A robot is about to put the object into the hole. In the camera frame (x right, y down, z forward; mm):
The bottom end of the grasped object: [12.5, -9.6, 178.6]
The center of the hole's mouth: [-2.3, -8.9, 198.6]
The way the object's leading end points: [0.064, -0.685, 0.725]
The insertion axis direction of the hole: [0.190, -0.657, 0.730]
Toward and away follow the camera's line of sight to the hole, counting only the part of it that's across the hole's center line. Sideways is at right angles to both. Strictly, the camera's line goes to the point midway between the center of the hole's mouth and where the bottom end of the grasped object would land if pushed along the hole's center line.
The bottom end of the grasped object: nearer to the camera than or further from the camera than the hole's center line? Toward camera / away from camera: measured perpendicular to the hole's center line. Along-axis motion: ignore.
nearer

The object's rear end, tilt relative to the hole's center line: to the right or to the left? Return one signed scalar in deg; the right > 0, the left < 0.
7

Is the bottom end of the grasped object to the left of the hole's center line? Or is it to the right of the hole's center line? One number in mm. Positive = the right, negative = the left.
14

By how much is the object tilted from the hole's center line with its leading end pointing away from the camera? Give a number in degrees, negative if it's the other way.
0
